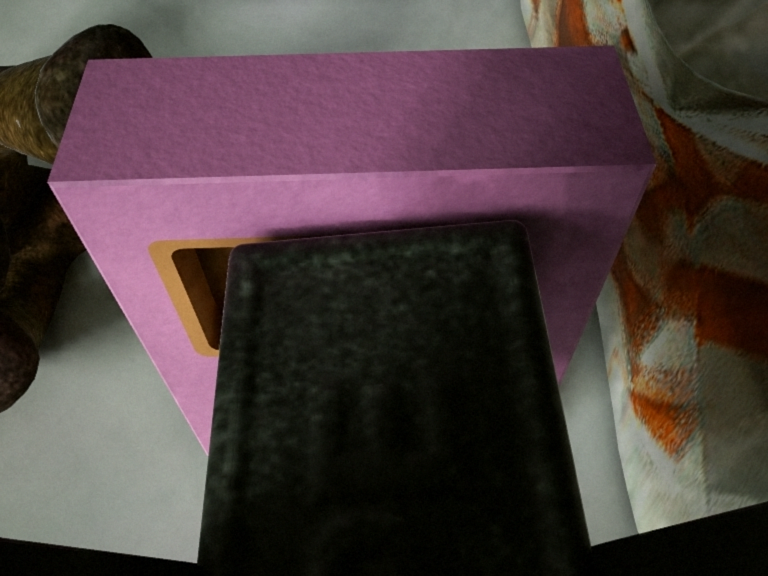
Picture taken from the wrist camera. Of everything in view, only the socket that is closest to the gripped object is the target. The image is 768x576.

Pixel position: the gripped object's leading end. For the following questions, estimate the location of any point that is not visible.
(383, 282)
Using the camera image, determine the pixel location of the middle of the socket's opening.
(324, 301)
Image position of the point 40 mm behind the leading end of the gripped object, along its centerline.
(395, 509)
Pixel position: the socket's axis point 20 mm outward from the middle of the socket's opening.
(322, 396)
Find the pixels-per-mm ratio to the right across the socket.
5.2
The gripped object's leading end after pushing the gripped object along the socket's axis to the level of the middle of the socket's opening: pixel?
(383, 267)
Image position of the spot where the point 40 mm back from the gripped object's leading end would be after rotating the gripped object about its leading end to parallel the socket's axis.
(392, 508)
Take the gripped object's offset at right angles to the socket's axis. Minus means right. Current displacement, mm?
-11.0 mm
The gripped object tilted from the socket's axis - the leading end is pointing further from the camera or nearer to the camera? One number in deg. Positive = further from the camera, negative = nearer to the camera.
-1
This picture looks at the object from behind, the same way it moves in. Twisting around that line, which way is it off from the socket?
Counterclockwise.
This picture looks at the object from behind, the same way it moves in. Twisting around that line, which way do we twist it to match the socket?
Clockwise.
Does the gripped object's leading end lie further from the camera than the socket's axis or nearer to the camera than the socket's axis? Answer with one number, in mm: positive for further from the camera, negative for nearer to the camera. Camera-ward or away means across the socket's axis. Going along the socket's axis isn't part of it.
-10.8
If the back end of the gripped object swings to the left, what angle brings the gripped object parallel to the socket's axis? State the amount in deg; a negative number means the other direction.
1
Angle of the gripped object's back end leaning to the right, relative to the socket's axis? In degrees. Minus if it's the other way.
1
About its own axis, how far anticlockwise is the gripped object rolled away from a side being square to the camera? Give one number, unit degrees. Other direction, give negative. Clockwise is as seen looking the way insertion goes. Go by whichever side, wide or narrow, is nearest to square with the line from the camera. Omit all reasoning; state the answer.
3
